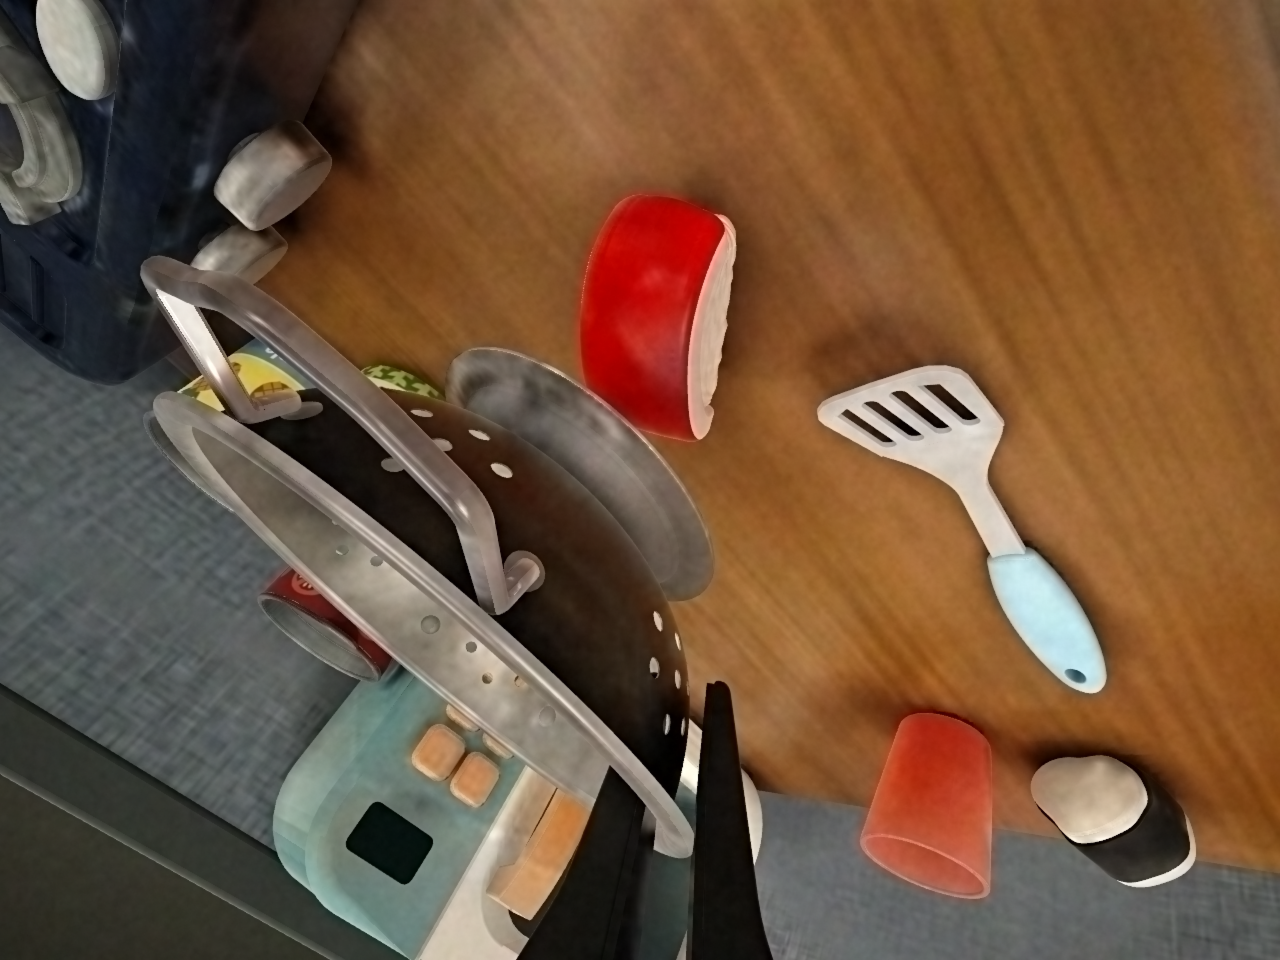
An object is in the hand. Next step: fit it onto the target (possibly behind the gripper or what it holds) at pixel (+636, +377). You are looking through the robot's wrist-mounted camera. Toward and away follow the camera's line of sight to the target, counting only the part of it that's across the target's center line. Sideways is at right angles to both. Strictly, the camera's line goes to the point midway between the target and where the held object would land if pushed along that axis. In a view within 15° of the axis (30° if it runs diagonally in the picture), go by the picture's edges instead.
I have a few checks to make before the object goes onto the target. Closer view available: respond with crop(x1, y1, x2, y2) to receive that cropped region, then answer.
crop(350, 280, 830, 760)
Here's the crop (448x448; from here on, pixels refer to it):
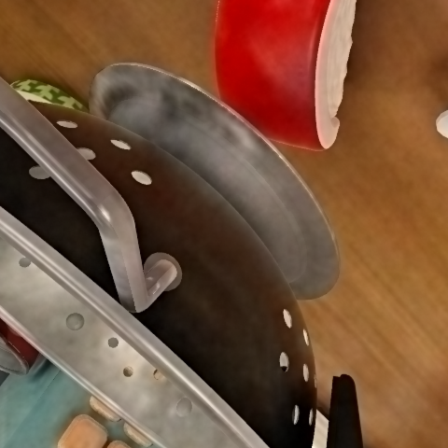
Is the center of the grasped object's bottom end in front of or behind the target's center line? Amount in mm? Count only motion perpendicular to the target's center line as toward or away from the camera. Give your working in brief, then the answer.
Leading end at (209, 191), target at (267, 90)
Gap along the axis ≈ 34.1 mm
Pushed straight on, it lands at (281, 89)
Its miss has a component of 9.3 px toward the viewer
Scale that way ≈ 3.06 px/mm
Offset = 9.3 / 3.06 = 3.0 mm
Answer: 3.0 mm in front
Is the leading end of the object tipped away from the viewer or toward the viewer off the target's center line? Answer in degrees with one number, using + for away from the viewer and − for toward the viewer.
-9
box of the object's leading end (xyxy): [91, 62, 342, 295]
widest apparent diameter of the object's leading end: 317 px
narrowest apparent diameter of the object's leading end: 131 px
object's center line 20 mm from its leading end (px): (140, 266)
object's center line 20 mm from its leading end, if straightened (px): (153, 268)
